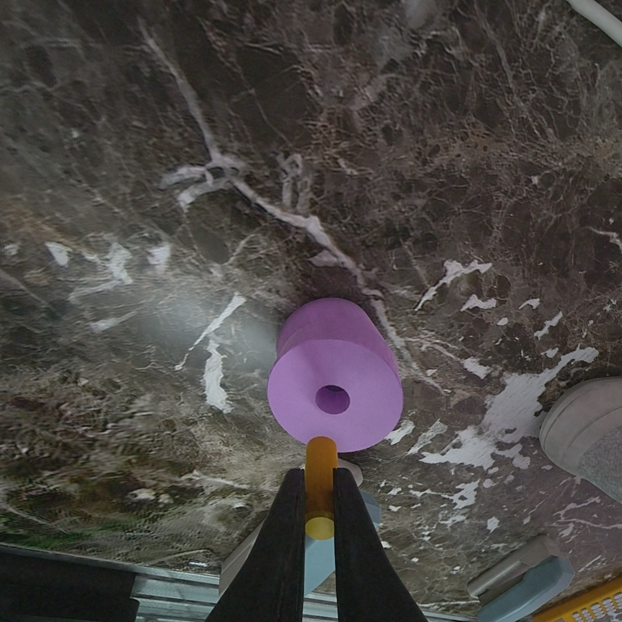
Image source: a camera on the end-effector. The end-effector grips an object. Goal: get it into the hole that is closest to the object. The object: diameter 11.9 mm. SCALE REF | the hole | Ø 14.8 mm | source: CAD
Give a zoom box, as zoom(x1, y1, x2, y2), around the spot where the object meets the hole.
zoom(200, 320, 450, 570)
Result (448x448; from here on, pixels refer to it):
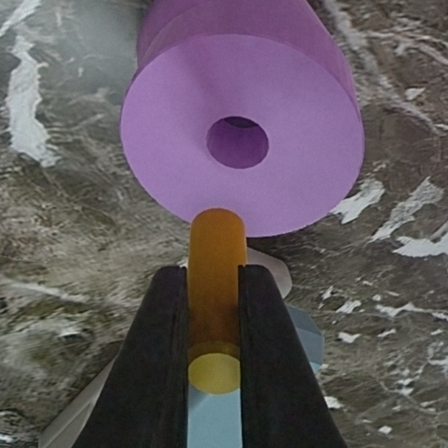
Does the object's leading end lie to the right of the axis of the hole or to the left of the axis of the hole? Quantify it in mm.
1 mm left
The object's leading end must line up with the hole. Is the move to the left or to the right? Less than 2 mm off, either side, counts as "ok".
ok
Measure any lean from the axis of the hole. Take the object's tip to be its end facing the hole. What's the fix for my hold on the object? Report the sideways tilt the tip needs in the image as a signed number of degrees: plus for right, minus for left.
7°
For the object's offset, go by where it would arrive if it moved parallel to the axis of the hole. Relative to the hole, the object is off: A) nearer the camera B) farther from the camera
B
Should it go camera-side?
Yes.
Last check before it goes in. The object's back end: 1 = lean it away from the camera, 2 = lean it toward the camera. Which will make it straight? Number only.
1
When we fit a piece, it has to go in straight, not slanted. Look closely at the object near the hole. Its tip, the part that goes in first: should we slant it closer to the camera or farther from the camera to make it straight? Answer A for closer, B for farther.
A
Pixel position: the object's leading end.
(217, 225)
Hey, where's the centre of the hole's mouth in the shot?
(237, 143)
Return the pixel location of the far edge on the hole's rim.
(233, 168)
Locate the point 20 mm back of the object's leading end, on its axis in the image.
(217, 308)
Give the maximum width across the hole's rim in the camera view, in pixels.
64
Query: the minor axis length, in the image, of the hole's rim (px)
52
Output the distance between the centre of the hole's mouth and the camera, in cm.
13.3 cm
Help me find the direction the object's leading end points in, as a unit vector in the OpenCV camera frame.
[0.04, -0.33, 0.94]
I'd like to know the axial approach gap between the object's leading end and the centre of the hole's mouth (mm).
14
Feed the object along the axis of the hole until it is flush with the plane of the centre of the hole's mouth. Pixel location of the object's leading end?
(225, 180)
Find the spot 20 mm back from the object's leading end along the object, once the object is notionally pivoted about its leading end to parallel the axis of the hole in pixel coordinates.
(204, 308)
